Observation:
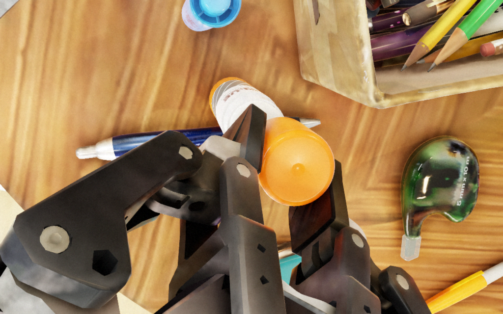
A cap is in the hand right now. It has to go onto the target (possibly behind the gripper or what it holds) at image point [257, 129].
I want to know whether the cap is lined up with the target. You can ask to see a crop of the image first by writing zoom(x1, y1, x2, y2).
zoom(200, 80, 330, 210)
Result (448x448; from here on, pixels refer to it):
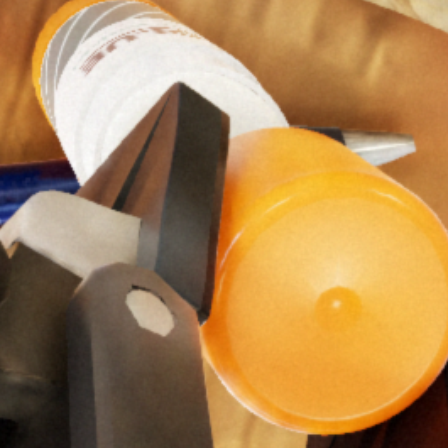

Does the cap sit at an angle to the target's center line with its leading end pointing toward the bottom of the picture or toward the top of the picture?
up

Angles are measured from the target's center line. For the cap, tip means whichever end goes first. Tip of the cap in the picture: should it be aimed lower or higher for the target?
lower

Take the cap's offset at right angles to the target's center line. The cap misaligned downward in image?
Yes

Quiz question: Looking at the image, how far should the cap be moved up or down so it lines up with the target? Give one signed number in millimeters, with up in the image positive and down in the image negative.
+6.5 mm

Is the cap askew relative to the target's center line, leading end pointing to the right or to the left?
left

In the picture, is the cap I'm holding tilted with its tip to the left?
Yes

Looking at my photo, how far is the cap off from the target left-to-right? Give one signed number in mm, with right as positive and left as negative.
+6.9 mm

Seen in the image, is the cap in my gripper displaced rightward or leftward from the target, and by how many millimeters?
Rightward, 6.9 mm
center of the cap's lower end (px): [276, 247]
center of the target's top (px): [198, 172]
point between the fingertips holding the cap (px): [278, 241]
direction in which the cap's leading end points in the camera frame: [-0.21, -0.27, 0.94]
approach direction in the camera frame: [-0.15, -0.24, 0.96]
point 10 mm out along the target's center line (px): [212, 189]

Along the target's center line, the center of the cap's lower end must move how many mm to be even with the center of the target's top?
Can't tell exactly from nearly end-on: probably 2 to 23 mm. A side view would help.
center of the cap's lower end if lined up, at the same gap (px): [215, 192]
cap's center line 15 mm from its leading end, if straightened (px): [306, 280]
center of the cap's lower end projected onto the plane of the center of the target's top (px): [256, 224]
